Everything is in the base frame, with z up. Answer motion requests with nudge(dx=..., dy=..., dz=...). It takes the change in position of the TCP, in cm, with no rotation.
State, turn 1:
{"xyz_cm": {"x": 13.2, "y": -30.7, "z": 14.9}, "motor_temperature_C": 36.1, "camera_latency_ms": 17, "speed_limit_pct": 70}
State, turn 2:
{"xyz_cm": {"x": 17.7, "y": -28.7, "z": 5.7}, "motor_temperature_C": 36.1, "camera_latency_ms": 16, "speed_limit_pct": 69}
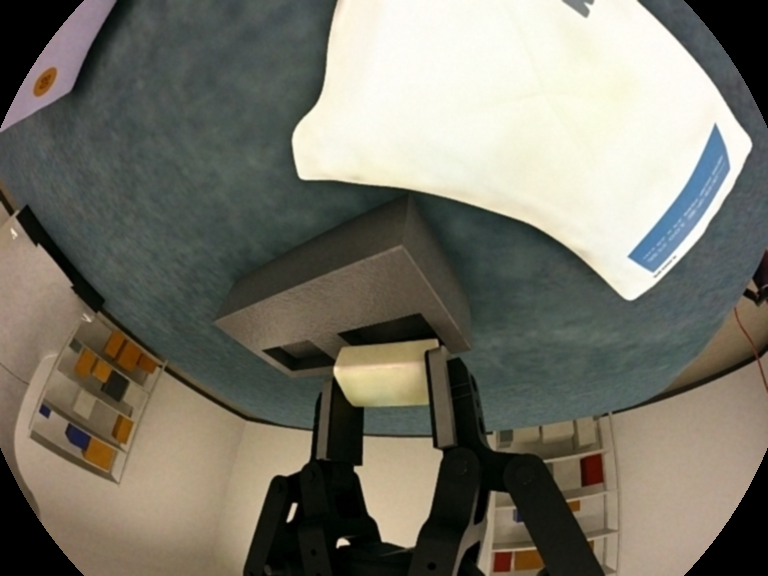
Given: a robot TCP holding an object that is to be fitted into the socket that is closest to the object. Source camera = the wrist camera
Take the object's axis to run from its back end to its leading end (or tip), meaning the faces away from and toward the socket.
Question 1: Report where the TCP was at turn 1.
{"x": 13.2, "y": -30.7, "z": 14.9}

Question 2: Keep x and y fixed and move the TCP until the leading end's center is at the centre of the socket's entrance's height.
nudge(dx=0.0, dy=0.0, dz=-1.1)
